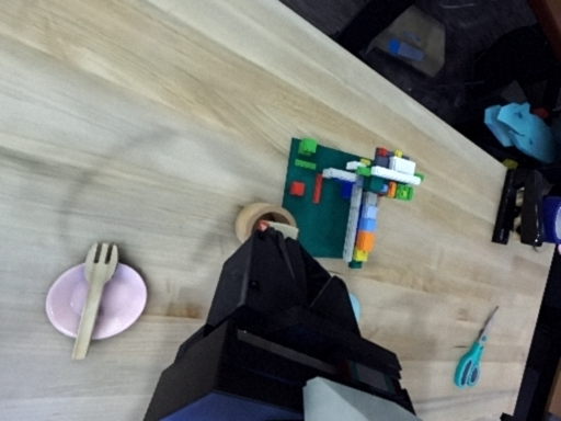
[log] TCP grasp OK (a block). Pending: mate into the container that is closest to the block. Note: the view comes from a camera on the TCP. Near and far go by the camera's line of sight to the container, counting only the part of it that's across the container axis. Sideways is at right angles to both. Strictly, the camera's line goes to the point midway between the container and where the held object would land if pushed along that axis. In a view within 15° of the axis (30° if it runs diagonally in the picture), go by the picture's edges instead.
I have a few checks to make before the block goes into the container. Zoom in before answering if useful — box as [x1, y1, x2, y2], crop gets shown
[220, 170, 330, 280]
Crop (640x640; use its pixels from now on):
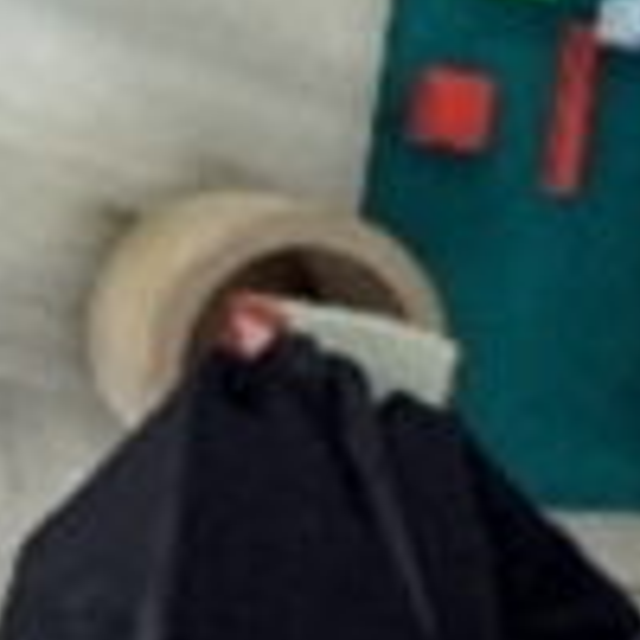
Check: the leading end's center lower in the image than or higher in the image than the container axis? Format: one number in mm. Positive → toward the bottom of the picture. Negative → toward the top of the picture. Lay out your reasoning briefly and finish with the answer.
Leading end at [296, 384], container at [303, 369]
Gap along the axis ≈ 1.6 mm
Pushed straight in, it lands at [294, 383]
Its miss has a component of 16.4 px toward the bottom of the picture
Scale that way ≈ 5.64 px/mm
Offset = 16.4 / 5.64 = 2.9 mm
=> 2.9
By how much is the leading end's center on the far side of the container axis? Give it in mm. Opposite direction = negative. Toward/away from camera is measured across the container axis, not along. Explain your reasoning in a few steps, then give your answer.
Leading end at [296, 384], container at [303, 369]
Gap along the axis ≈ 1.6 mm
Pushed straight in, it lands at [294, 383]
Its miss has a component of 2.1 px nearer to the camera
Scale that way ≈ 5.2 px/mm
Offset = 2.1 / 5.2 = 0.4 mm
=> -0.4
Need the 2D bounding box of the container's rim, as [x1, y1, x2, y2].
[182, 246, 416, 491]
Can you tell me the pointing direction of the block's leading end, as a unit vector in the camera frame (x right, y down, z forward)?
[-0.37, -0.08, 0.93]
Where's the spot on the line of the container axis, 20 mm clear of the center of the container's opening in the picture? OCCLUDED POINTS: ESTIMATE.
[343, 391]
